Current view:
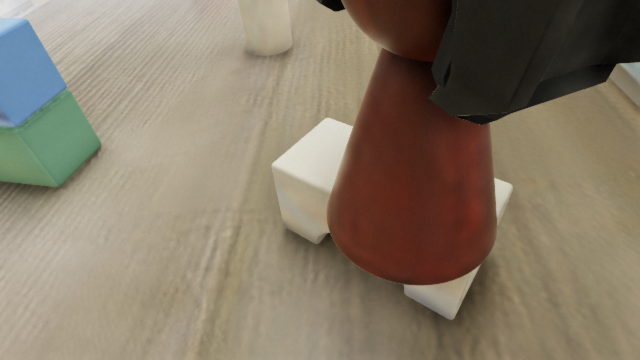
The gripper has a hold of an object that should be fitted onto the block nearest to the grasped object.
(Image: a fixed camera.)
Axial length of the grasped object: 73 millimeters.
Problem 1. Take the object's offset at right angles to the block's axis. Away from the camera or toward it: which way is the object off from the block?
toward
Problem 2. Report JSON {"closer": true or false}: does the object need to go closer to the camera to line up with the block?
{"closer": false}
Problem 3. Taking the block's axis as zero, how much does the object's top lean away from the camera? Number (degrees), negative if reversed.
0
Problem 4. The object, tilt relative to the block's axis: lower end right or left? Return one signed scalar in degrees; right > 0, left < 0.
1
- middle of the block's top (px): (385, 173)
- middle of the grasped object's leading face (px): (408, 215)
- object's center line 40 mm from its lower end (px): (429, 57)
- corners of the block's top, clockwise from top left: (269, 164), (326, 115), (515, 183), (476, 261)
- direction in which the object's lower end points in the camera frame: [0.07, 0.72, 0.69]
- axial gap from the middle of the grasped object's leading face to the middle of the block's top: 3.2 mm
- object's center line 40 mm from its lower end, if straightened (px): (431, 58)
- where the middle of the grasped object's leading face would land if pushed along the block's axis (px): (406, 224)
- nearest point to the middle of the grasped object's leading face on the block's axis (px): (386, 164)
